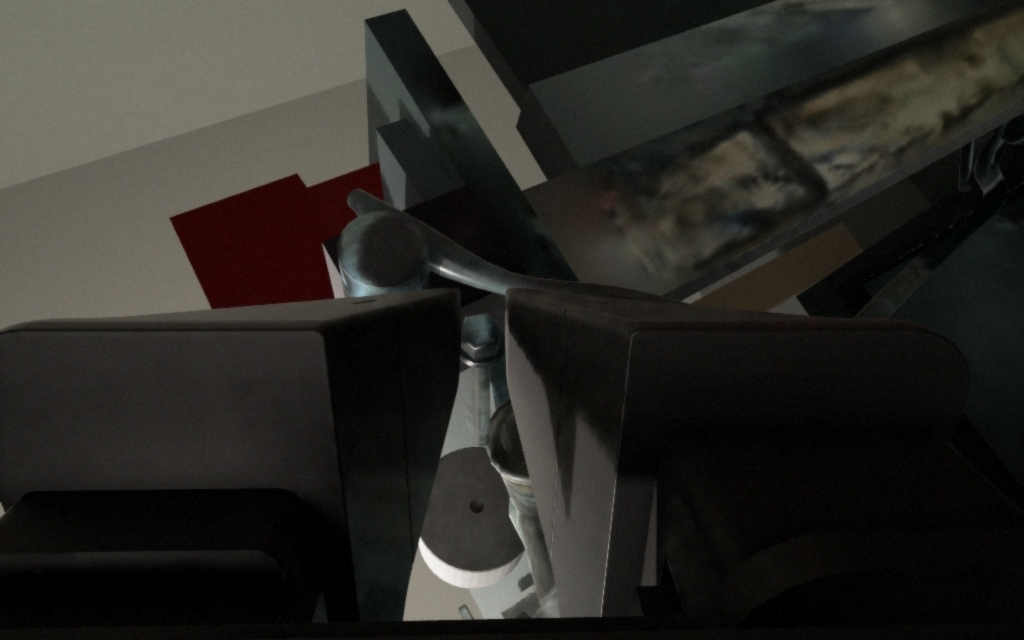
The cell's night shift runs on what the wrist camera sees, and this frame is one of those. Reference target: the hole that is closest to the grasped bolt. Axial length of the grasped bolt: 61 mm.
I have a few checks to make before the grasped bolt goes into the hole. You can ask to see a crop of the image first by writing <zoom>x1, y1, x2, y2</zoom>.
<zoom>360, 360, 550, 550</zoom>
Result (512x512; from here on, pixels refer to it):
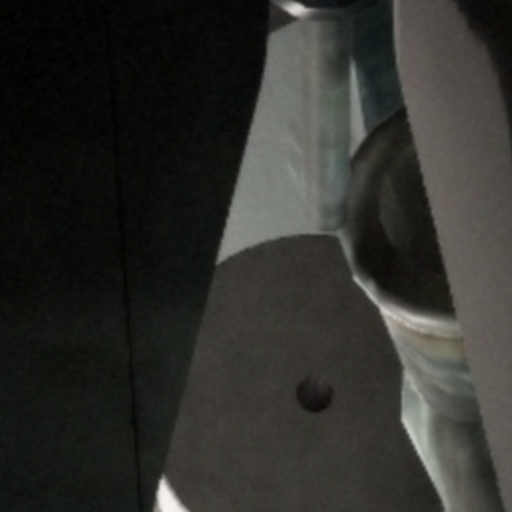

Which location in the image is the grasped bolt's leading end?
(327, 214)

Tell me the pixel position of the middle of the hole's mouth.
(314, 394)

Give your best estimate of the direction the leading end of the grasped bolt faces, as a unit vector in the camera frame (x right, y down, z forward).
[-0.04, 0.52, 0.86]

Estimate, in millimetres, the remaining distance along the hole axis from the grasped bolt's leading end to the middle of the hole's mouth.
Can't tell exactly from nearly end-on: about 52 to 77 mm. A look from the side would help.

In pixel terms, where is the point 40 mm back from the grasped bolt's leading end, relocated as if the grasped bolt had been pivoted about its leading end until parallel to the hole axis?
(352, 44)

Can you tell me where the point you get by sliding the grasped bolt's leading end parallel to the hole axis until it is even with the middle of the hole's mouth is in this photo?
(302, 395)

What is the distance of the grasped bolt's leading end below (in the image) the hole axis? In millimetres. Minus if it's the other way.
+0.3

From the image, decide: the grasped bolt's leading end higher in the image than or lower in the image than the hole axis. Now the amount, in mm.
lower, 0.3 mm

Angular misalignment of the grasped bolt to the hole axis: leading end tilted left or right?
right

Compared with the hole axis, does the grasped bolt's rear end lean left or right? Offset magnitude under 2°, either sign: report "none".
left
